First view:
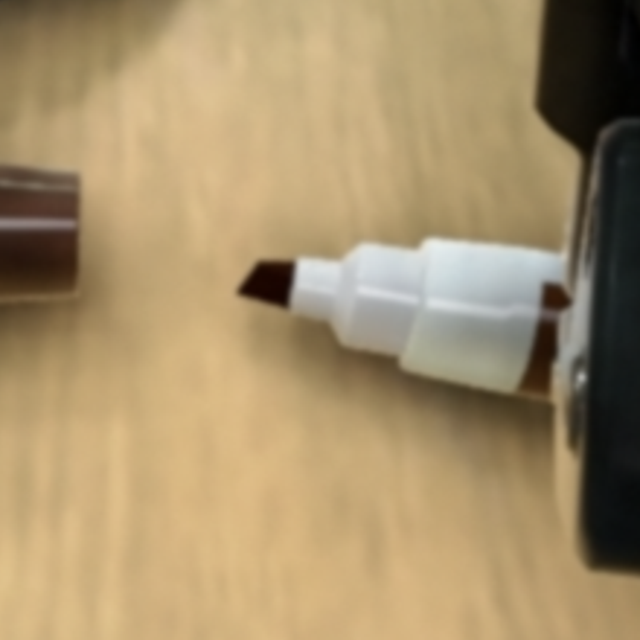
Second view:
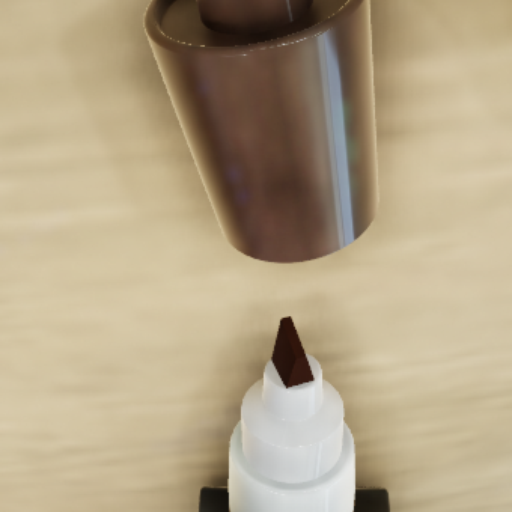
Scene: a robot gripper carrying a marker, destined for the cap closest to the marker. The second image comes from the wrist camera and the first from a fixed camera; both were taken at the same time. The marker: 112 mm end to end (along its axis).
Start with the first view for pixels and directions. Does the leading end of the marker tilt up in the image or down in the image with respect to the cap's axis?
up
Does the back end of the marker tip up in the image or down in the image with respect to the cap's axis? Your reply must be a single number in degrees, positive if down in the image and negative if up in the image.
8
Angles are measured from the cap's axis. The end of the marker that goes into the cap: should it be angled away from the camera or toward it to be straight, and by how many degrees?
Toward the camera, 7°
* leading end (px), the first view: [238, 279]
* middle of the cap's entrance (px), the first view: [78, 233]
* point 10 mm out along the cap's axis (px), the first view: [161, 235]
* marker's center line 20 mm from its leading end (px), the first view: [407, 306]
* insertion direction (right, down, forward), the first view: [-1.00, -0.03, 0.09]
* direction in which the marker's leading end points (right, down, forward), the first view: [-0.97, -0.17, 0.19]
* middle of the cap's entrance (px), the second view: [299, 209]
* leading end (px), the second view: [291, 328]
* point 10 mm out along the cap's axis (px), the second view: [315, 283]
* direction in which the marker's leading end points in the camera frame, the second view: [0.04, -0.85, -0.53]
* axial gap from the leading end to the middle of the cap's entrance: 19 mm
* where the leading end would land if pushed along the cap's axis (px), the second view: [258, 193]
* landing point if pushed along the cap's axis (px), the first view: [77, 276]
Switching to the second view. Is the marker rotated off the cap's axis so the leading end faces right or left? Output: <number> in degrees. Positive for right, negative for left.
10
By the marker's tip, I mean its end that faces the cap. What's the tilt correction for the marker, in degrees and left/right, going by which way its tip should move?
10° left
